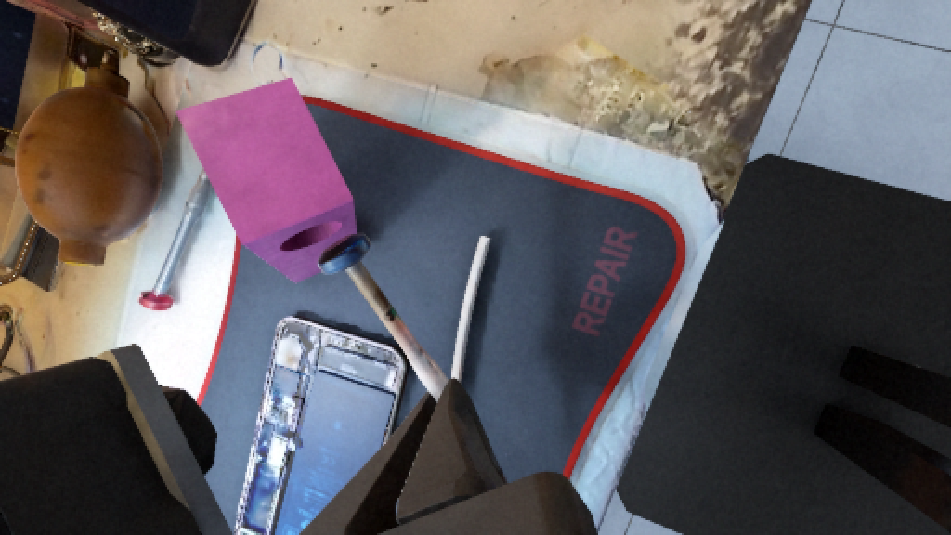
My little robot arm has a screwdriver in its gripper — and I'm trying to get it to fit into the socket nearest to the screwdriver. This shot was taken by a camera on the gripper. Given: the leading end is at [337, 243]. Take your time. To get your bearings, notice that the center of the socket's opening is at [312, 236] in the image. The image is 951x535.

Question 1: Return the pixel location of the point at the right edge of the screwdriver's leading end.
[358, 229]

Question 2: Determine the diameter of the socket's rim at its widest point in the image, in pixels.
67 px

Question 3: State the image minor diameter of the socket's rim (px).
17 px

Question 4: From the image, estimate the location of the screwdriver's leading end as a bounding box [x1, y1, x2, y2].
[315, 229, 359, 257]

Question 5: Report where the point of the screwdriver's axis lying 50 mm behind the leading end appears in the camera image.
[413, 352]

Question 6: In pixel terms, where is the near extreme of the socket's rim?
[307, 228]

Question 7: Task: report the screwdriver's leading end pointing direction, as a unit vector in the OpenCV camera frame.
[-0.47, -0.82, -0.33]

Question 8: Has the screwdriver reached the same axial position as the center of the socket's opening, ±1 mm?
no

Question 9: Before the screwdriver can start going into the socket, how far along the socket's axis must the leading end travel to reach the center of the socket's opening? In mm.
7.4 mm

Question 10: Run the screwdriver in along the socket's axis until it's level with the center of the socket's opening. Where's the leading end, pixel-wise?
[327, 224]

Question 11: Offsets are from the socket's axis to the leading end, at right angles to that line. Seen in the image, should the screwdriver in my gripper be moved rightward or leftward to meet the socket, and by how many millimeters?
Leftward, 6.5 mm

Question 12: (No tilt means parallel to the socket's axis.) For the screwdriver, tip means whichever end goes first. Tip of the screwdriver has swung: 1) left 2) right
1

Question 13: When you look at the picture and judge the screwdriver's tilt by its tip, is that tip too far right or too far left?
The tip is too far left.

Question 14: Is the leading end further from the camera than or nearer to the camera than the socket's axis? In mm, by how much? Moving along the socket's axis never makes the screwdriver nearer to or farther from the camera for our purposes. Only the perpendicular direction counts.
Unclear from this view: probably between 9.0 mm nearer and 2.0 mm further. A closer look or another angle would help.

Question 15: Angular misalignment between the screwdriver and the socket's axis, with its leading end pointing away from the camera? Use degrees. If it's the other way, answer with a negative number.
-19

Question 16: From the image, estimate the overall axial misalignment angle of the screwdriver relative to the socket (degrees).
21 degrees
